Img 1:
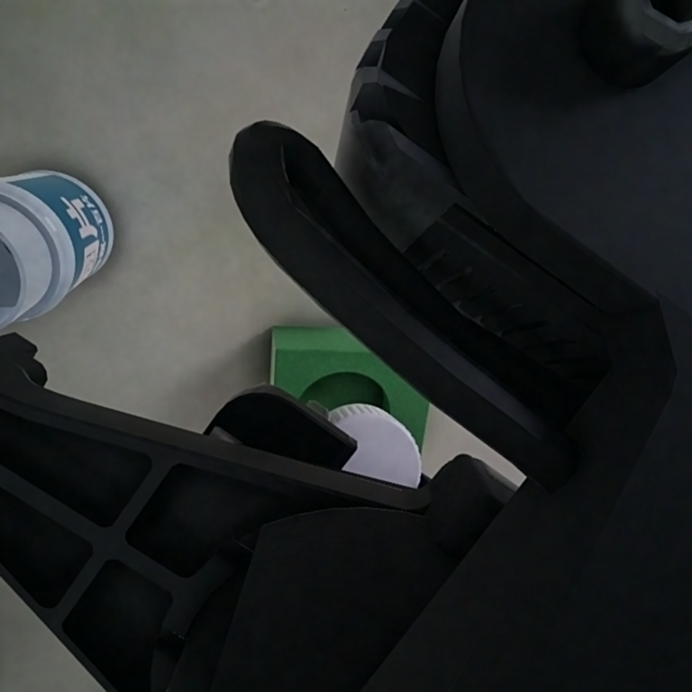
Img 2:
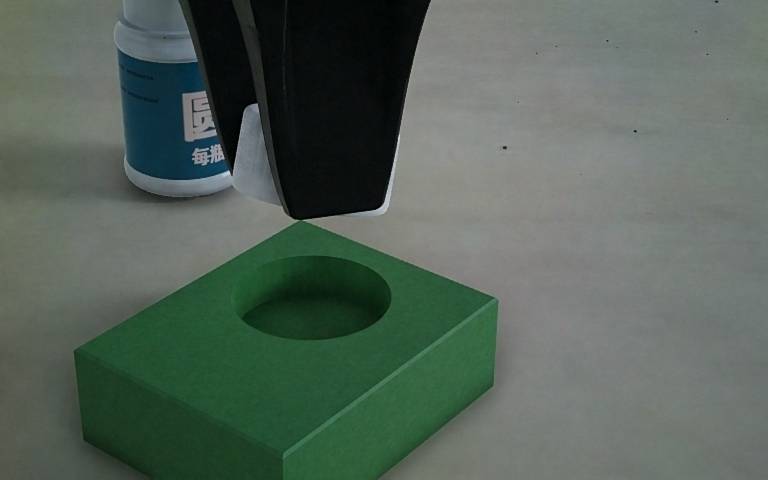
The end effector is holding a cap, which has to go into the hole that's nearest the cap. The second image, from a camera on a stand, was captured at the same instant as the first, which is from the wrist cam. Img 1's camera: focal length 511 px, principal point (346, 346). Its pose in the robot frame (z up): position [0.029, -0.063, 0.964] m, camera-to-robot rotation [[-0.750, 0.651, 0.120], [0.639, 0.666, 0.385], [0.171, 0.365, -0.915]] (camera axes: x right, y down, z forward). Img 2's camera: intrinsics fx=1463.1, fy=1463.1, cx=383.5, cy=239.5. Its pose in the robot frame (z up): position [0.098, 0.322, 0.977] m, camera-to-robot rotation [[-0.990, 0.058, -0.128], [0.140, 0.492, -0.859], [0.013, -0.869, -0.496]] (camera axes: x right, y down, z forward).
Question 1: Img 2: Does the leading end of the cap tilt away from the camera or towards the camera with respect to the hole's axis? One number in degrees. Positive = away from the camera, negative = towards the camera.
-17.1
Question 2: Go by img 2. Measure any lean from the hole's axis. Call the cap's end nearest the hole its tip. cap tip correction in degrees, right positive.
10.4
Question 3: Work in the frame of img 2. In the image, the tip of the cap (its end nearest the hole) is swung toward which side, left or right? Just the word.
left
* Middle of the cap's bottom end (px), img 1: (356, 456)
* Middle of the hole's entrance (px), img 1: (342, 416)
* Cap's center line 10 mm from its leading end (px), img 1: (361, 463)
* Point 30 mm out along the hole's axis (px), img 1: (357, 460)
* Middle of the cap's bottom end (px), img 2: (309, 196)
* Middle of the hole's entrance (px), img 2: (311, 295)
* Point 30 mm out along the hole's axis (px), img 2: (310, 182)
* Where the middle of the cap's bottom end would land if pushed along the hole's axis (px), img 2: (311, 296)
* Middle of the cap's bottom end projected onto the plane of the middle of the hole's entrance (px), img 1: (342, 417)
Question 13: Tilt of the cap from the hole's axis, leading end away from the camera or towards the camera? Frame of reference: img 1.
Away
